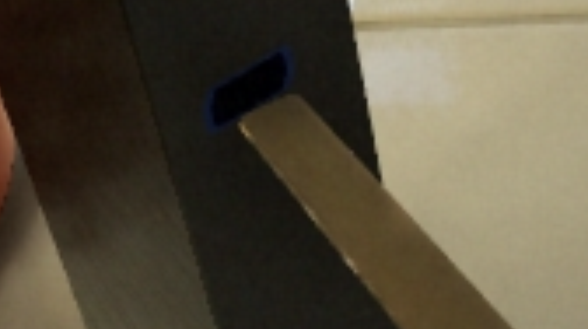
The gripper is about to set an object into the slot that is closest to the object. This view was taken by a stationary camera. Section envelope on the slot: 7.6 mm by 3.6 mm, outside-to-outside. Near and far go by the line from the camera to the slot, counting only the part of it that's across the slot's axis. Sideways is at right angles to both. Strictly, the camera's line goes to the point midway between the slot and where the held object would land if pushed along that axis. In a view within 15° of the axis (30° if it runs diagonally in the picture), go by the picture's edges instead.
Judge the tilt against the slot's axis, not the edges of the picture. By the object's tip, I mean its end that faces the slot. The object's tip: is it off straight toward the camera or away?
Away, by 8.5°.

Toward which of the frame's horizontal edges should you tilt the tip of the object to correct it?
Toward the bottom edge

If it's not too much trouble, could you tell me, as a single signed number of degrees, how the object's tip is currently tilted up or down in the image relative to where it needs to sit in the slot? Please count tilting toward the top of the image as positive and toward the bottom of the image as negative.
+9.8°
